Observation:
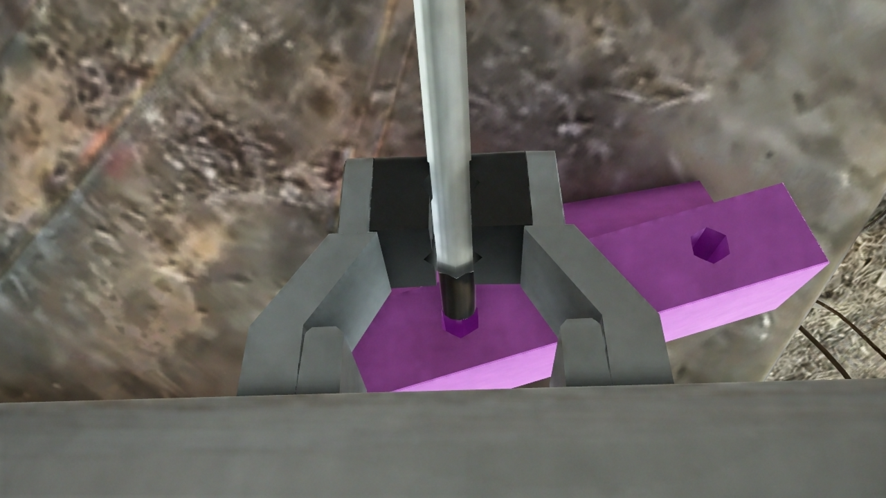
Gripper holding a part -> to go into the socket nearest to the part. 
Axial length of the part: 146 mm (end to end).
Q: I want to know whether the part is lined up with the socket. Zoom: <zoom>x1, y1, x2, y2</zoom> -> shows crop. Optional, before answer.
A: <zoom>350, 180, 630, 460</zoom>
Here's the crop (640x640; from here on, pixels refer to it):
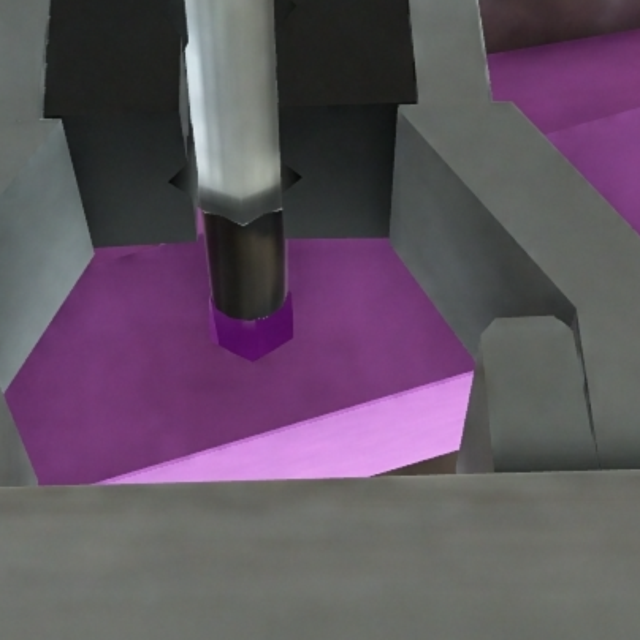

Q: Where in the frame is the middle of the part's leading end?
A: (249, 302)

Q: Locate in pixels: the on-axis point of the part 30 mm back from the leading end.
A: (232, 20)

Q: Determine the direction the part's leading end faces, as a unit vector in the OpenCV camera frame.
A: [0.06, 0.78, 0.62]

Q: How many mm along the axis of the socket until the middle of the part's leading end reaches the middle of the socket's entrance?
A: 26.6 mm

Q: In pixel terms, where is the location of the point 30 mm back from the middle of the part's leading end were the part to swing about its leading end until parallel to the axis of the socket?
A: (233, 163)

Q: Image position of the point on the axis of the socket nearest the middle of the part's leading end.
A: (240, 223)

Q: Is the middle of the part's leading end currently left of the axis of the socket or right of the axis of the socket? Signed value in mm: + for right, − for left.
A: 0.0

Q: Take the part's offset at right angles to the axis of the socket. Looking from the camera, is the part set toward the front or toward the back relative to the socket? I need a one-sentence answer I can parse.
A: It is set toward the front.

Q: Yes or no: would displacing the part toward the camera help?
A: No

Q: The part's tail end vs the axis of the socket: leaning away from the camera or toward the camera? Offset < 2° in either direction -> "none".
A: Away
